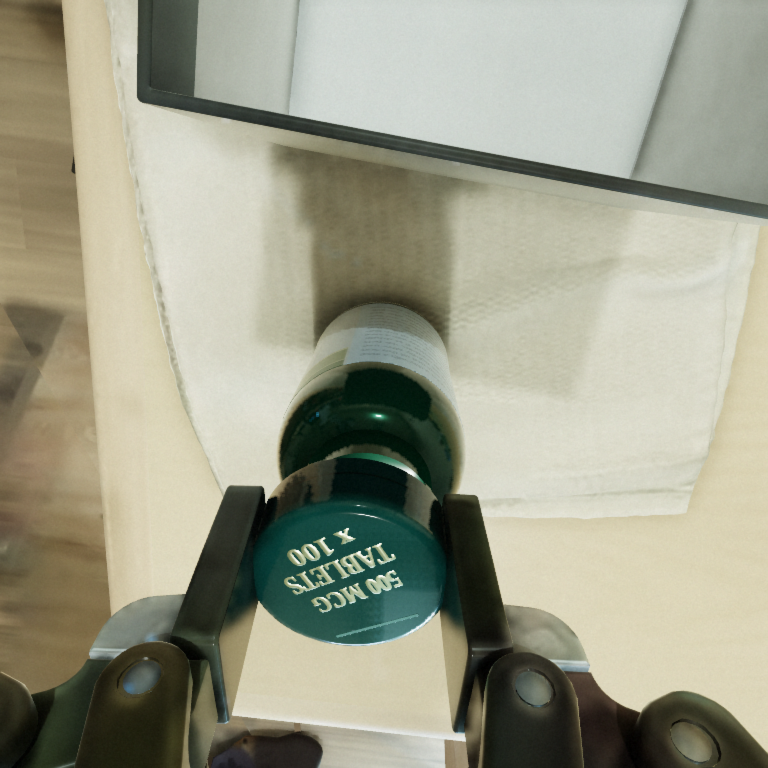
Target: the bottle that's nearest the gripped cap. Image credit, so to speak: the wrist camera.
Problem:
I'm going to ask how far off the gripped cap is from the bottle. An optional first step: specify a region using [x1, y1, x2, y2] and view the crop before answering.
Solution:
[170, 370, 490, 690]
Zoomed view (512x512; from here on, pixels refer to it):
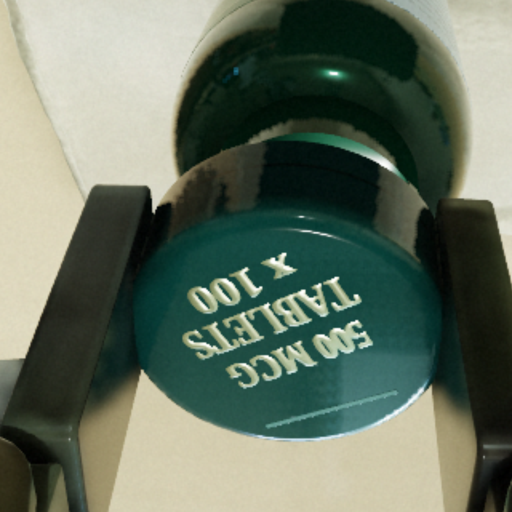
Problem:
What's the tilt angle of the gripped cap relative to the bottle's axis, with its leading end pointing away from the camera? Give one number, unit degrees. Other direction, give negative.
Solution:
-7
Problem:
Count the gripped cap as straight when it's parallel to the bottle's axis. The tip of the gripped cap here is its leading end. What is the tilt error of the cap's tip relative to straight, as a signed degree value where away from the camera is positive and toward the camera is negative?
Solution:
-7°
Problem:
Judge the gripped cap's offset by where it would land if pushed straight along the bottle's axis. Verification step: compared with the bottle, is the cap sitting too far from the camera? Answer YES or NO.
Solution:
YES
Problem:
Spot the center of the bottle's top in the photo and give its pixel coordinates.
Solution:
(311, 230)
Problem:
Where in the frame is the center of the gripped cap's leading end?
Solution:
(295, 258)
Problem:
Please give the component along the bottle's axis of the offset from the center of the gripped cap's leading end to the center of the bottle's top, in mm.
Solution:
3.1
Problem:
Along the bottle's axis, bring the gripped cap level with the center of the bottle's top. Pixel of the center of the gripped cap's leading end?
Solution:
(297, 244)
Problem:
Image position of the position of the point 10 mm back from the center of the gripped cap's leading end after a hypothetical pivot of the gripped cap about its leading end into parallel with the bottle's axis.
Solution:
(289, 307)
